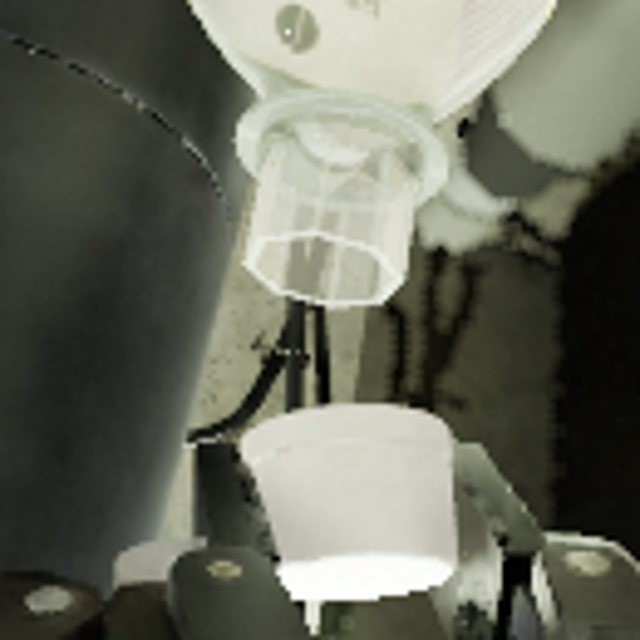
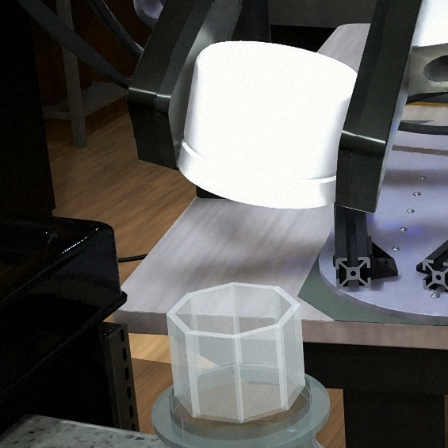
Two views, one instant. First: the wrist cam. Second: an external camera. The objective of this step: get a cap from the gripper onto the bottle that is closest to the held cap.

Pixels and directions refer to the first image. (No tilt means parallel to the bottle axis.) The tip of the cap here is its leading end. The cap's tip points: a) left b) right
a
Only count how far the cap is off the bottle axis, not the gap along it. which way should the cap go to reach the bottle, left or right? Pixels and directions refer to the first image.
left
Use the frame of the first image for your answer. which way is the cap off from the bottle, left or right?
right
